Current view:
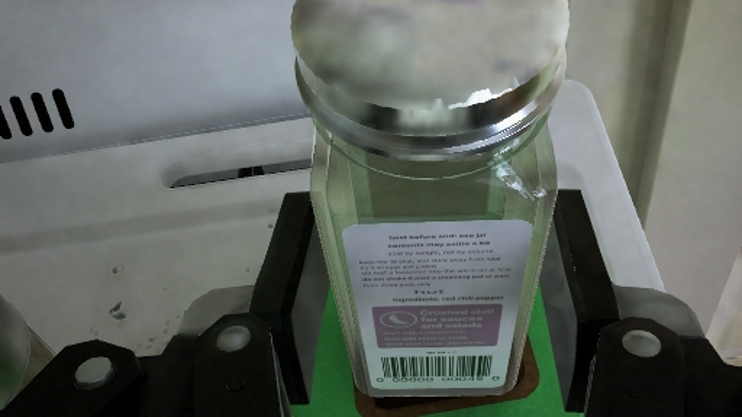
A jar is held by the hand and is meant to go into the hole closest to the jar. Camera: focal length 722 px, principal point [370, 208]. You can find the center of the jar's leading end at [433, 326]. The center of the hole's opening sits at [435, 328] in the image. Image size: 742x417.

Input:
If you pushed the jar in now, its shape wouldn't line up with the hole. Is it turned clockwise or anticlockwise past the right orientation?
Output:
It's turned clockwise past it.
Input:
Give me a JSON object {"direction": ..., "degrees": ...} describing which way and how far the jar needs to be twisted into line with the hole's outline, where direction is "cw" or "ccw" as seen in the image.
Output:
{"direction": "ccw", "degrees": 8}
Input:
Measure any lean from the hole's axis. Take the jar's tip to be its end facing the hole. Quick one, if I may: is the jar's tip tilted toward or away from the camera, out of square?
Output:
Away
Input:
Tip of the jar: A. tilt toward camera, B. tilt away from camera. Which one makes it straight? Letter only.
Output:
A
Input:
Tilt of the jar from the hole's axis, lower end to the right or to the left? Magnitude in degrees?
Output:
4 degrees left
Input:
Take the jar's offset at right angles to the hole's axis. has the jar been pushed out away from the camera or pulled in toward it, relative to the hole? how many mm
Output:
pulled in toward the camera, 2.0 mm
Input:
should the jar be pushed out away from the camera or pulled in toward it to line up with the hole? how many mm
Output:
pushed out away from the camera, 2.0 mm
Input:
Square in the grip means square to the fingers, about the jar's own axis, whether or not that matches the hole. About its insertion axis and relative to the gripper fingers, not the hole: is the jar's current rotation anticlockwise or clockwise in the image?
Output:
anticlockwise
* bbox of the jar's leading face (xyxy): [356, 260, 516, 399]
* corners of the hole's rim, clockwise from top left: [353, 280], [493, 255], [530, 385], [368, 413]
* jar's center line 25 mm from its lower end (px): [432, 278]
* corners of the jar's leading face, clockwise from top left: [360, 264], [502, 260], [516, 397], [356, 399]
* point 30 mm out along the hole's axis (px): [424, 264]
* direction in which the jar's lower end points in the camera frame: [0.08, 0.59, 0.80]
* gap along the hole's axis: 4.7 mm
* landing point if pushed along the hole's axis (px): [434, 335]
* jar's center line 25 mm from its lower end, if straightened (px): [423, 272]
